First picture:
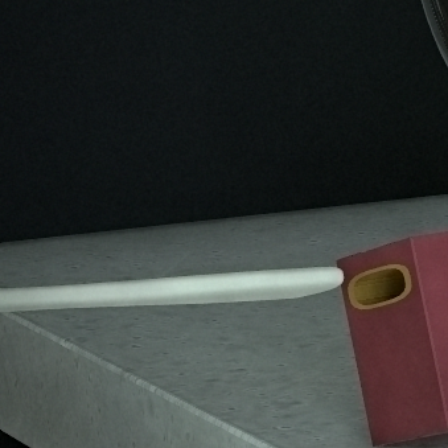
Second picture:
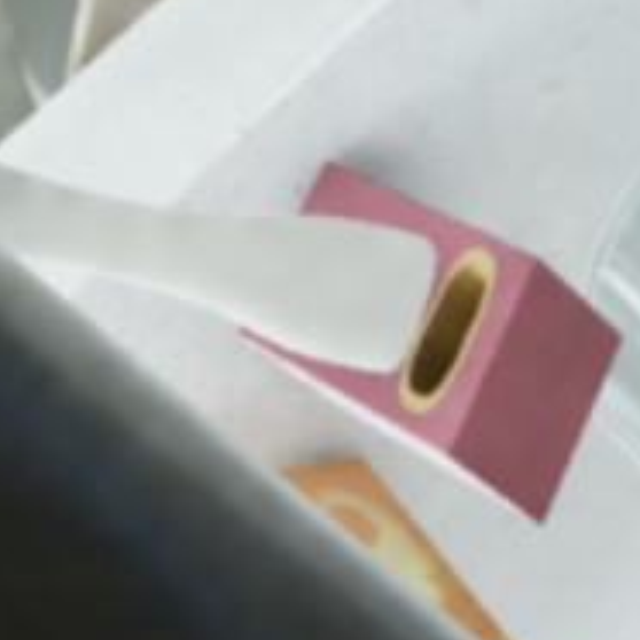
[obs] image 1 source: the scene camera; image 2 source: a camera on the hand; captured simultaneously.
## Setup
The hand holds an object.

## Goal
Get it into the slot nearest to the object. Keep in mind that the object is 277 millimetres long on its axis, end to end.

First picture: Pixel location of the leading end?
[318, 282]

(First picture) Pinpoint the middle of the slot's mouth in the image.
[379, 286]

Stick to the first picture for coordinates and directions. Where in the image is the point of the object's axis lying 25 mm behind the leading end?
[246, 286]

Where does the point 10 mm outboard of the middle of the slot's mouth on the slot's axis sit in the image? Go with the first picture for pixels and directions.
[345, 292]

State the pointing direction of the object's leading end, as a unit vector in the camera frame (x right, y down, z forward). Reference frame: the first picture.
[0.66, -0.04, 0.75]

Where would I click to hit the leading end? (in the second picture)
[412, 305]

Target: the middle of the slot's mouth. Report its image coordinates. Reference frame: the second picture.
[447, 329]

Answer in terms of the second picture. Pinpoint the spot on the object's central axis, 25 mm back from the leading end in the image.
[331, 288]

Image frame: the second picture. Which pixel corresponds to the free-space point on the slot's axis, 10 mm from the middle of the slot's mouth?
[421, 307]

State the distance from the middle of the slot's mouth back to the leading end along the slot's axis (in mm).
18.1

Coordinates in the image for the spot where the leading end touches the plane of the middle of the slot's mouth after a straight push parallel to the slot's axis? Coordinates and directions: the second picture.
[460, 345]

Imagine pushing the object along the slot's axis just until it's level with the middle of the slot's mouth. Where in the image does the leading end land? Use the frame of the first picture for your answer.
[379, 272]

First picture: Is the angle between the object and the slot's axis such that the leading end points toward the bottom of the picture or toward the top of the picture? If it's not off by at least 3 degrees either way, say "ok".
Down

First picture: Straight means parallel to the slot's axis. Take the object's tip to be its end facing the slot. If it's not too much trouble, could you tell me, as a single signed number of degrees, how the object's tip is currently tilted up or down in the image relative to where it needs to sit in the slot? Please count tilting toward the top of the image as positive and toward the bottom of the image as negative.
-4°

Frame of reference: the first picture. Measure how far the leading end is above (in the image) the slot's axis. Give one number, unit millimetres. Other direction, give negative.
+3.5

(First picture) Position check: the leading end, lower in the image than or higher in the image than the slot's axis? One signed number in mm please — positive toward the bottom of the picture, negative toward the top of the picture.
-3.5

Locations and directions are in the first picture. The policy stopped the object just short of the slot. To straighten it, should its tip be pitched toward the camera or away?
Its tip should be pitched toward the camera.

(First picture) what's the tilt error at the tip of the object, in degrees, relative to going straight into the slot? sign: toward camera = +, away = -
-14°
